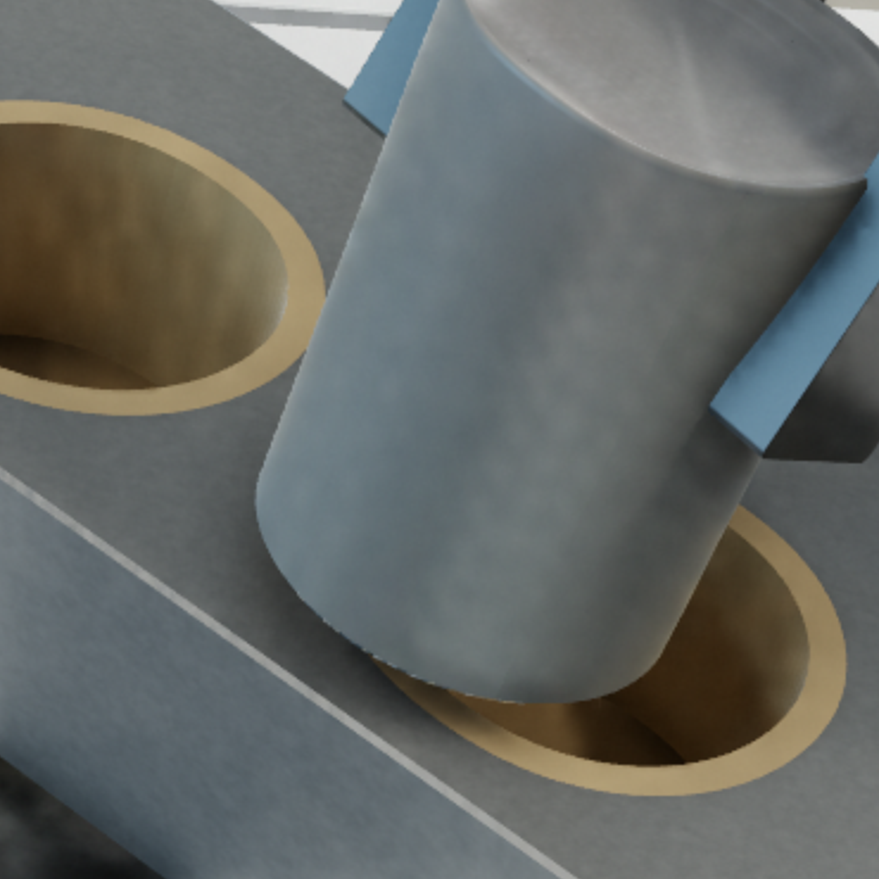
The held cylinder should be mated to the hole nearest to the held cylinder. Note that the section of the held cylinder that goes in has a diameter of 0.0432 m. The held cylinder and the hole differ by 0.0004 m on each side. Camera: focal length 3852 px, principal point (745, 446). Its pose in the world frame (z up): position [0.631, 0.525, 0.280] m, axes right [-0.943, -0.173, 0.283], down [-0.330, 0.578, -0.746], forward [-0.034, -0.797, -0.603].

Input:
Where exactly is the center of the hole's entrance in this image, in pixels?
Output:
(594, 607)

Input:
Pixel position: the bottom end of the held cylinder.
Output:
(463, 559)

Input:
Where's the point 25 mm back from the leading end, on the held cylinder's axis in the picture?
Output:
(551, 361)

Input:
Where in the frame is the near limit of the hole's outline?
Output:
(548, 751)

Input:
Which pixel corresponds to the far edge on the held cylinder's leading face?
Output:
(504, 445)

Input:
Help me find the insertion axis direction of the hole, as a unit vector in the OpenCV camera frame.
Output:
[-0.28, 0.75, 0.60]

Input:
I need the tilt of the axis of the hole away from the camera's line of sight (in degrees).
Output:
50°

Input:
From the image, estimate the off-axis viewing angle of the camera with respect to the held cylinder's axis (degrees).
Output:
55°

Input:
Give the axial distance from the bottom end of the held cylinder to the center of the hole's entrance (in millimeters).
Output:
4.6 mm

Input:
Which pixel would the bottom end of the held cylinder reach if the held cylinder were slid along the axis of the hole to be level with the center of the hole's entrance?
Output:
(452, 593)

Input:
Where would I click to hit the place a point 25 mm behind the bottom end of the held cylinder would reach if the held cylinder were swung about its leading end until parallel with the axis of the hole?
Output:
(527, 365)

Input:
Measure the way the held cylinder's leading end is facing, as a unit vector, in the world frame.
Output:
[0.08, 0.08, -0.99]

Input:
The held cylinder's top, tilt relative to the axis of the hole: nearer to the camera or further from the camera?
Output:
further

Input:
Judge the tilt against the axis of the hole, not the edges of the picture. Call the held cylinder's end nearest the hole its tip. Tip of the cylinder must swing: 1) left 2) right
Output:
2

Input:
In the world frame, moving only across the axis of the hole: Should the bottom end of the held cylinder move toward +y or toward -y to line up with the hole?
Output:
-y

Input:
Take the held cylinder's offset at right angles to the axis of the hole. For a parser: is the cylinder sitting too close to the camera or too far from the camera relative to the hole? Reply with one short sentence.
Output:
It is too close to the camera.

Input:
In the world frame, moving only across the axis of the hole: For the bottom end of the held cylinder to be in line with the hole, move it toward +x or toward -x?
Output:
-x

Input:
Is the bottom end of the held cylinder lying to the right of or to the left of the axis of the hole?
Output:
left

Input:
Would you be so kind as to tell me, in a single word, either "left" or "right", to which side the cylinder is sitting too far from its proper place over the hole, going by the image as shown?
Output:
left
